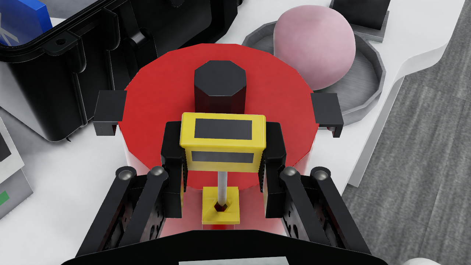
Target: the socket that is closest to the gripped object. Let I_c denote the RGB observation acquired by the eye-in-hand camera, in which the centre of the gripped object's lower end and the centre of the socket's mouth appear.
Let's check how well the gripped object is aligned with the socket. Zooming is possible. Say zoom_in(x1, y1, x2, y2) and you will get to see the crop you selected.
zoom_in(180, 140, 280, 240)
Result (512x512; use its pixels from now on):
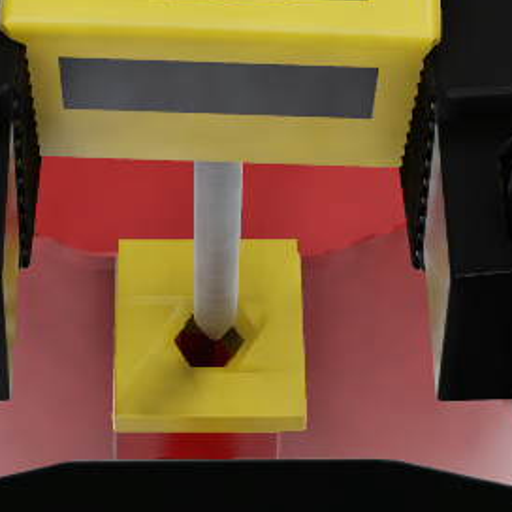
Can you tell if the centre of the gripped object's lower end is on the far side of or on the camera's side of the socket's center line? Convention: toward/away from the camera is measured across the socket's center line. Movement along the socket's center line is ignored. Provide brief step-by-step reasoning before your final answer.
Bottom at [214, 333], socket at [208, 333]
Gap along the axis ≈ 1.5 mm
Pushed straight in, it lands at [214, 341]
Its miss has a component of 7.8 px towards the camera
Scale that way ≈ 9.06 px/mm
Offset = 7.8 / 9.06 = 0.9 mm
Final answer: Camera's side
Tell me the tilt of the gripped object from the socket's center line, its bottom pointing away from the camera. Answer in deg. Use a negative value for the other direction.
11
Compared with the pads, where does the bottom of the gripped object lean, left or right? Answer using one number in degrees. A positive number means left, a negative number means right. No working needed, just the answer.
0
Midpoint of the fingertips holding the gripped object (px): [218, 23]
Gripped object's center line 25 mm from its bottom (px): [217, 226]
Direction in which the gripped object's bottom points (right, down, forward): [-0.03, 0.50, 0.87]
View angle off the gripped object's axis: 21°
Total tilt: 11°
